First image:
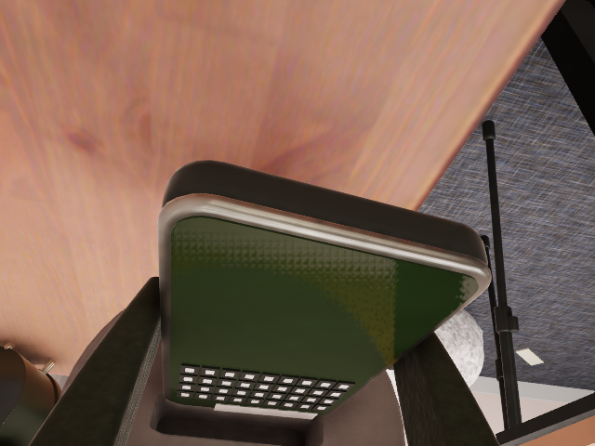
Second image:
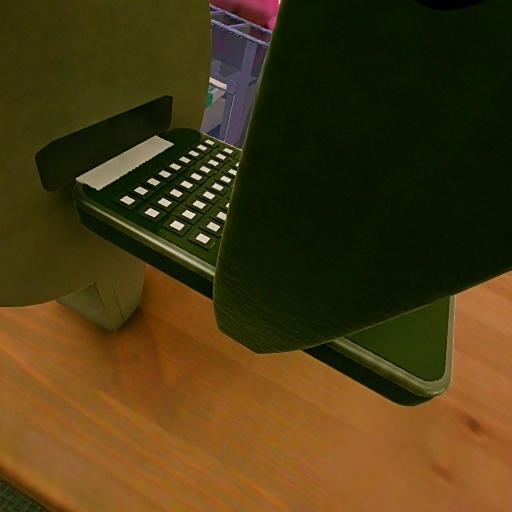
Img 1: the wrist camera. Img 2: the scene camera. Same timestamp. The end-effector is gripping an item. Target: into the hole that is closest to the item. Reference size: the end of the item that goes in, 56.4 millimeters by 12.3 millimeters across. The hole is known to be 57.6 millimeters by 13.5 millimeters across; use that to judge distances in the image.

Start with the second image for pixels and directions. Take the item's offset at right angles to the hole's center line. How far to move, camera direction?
2 mm toward the camera.
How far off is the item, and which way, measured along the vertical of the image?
6 mm toward the bottom
